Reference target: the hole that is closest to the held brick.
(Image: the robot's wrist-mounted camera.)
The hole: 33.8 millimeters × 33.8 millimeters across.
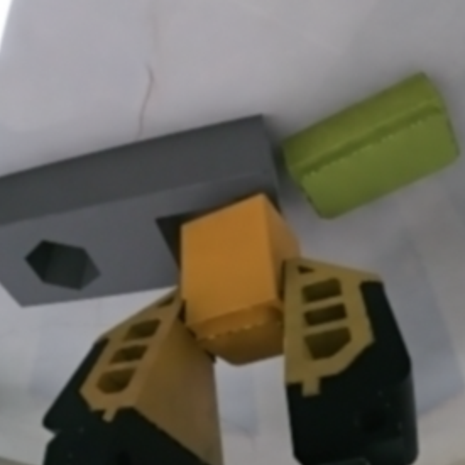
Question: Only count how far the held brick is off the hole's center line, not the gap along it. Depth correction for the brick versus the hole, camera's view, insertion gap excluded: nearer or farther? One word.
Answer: farther
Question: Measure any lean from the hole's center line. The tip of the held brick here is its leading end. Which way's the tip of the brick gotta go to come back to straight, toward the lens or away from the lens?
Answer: Away
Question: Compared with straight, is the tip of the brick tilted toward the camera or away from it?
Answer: The tip is tilted 7° toward the camera.
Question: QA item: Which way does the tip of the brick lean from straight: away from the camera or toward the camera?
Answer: The tip leans 7° toward the camera.
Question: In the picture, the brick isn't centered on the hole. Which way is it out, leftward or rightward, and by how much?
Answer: Rightward, 11 mm
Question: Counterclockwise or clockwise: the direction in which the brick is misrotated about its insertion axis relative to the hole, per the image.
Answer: counterclockwise
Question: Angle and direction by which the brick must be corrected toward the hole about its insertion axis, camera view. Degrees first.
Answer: 15° clockwise
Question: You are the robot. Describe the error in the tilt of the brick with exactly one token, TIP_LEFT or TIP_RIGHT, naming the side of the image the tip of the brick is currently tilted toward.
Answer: TIP_LEFT
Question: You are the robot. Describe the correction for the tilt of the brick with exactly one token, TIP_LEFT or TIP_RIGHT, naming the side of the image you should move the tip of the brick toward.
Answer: TIP_RIGHT
